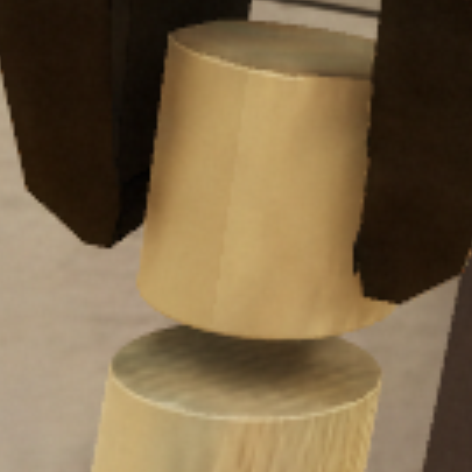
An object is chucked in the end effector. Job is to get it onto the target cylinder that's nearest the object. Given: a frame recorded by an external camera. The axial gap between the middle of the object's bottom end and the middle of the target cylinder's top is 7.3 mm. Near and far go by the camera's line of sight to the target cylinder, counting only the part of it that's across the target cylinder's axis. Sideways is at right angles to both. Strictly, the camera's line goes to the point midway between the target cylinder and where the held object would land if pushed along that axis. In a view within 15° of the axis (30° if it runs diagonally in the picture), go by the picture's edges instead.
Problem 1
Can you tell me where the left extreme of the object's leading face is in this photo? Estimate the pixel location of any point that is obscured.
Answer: [138, 279]

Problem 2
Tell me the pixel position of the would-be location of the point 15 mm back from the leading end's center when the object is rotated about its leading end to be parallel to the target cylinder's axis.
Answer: [296, 166]

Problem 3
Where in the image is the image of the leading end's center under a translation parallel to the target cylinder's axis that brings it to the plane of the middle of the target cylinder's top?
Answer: [265, 347]

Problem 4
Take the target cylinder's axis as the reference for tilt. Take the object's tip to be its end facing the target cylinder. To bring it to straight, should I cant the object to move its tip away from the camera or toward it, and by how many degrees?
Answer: Tip toward the camera, 5°

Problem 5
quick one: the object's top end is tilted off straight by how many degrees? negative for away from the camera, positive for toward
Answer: +5°

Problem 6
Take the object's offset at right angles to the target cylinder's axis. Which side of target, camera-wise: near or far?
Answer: Far.

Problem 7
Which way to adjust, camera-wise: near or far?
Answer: Near.
